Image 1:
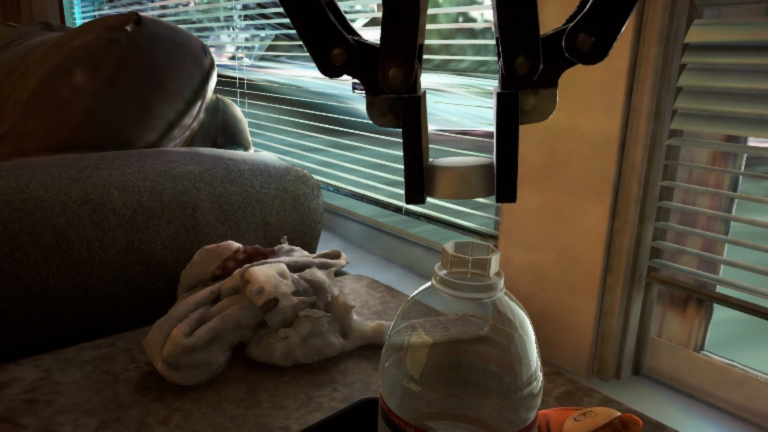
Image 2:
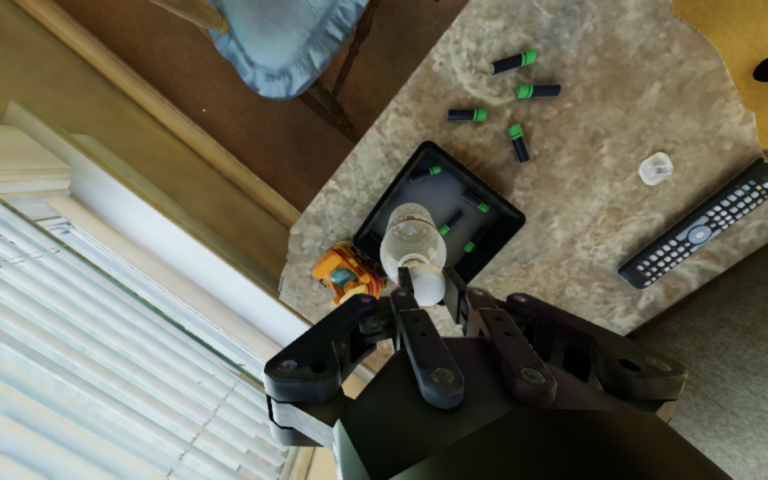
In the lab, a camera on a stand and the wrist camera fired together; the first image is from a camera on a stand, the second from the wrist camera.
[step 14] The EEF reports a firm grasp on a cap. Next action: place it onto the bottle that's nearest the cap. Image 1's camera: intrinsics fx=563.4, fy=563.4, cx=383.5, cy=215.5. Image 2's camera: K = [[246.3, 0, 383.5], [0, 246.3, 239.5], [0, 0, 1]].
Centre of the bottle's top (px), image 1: [471, 248]
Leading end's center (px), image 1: [461, 191]
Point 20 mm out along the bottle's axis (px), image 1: [475, 197]
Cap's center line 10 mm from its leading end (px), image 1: [460, 163]
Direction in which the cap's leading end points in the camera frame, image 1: [0.05, 0.97, 0.23]
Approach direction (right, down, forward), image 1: [-0.04, 0.96, 0.28]
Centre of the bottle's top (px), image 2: [414, 276]
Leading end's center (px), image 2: [424, 281]
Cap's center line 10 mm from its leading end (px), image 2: [426, 289]
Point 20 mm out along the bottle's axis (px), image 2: [415, 288]
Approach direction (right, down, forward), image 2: [0.08, -0.29, 0.95]
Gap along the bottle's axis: 23.4 mm
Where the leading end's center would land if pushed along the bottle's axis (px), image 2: [421, 267]
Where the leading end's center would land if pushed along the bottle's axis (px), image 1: [456, 254]

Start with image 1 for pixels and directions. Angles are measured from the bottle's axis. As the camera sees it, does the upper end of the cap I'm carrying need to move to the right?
Yes

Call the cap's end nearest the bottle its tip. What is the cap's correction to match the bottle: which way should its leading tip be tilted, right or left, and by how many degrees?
Left, 5 degrees

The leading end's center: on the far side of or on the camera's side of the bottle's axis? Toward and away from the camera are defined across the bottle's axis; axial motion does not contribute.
Camera's side

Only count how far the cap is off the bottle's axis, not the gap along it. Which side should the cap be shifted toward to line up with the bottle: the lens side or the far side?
the far side
